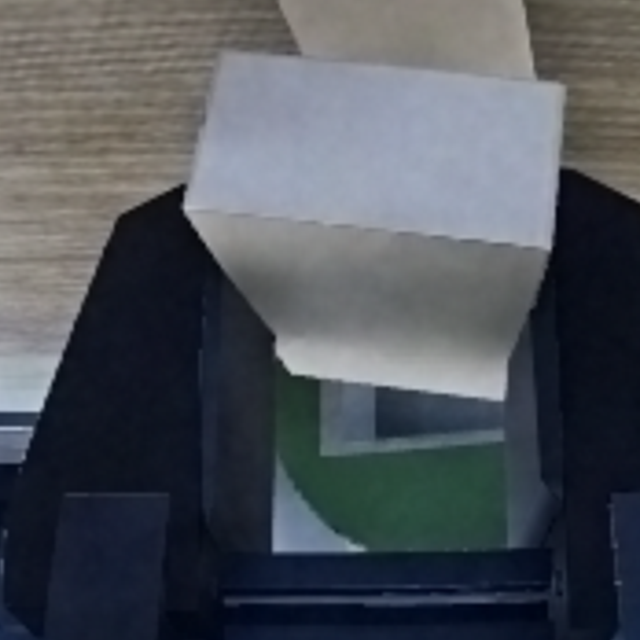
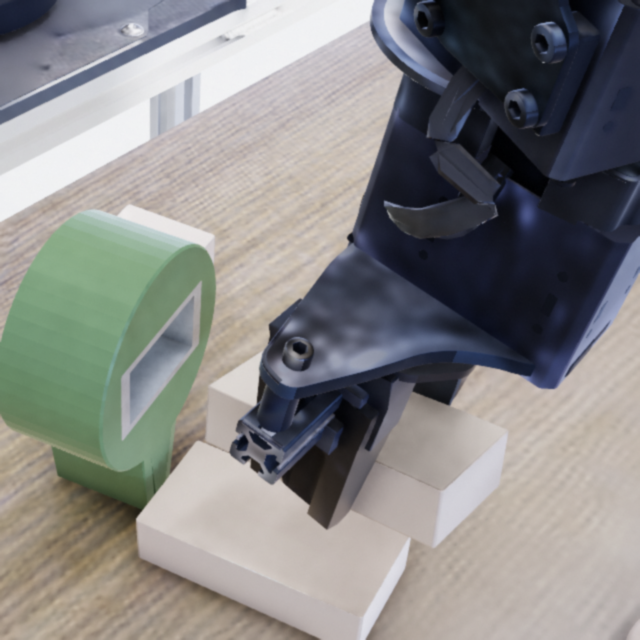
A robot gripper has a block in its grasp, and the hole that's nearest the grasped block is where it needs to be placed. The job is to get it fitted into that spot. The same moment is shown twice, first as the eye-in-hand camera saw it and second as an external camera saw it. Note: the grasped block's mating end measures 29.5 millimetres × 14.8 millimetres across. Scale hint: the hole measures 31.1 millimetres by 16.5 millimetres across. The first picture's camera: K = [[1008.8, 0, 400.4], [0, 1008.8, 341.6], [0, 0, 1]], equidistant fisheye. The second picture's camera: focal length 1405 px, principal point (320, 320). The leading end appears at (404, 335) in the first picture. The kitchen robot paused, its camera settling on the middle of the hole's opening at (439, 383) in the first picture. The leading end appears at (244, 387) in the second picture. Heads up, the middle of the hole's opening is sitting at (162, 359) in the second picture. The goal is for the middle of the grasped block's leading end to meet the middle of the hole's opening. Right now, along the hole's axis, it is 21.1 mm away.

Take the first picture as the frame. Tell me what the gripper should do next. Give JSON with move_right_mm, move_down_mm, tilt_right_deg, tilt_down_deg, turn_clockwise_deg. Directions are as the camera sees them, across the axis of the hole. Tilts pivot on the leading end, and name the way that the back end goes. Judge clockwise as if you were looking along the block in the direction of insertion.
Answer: {"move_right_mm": 0.5, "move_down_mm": 0.0, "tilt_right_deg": -11, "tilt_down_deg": -7, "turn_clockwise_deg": -10}

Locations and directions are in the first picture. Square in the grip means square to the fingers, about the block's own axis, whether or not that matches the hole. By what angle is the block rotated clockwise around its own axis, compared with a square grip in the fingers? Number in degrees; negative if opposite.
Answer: 9
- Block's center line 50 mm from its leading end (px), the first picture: (380, 190)
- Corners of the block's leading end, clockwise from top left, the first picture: (307, 271), (518, 296), (506, 401), (290, 374)
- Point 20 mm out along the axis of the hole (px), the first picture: (409, 337)
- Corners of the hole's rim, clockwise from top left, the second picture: (194, 295), (192, 346), (129, 425), (129, 373)
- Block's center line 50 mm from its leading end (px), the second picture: (431, 469)
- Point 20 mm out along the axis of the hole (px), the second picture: (239, 387)
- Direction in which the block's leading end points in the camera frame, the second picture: [-0.83, -0.33, 0.46]
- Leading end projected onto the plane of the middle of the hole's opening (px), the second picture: (163, 357)
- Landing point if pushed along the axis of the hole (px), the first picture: (436, 383)

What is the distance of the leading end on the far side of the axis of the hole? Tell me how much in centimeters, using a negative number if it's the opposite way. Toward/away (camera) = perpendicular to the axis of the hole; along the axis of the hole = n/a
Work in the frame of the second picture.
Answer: 0.0
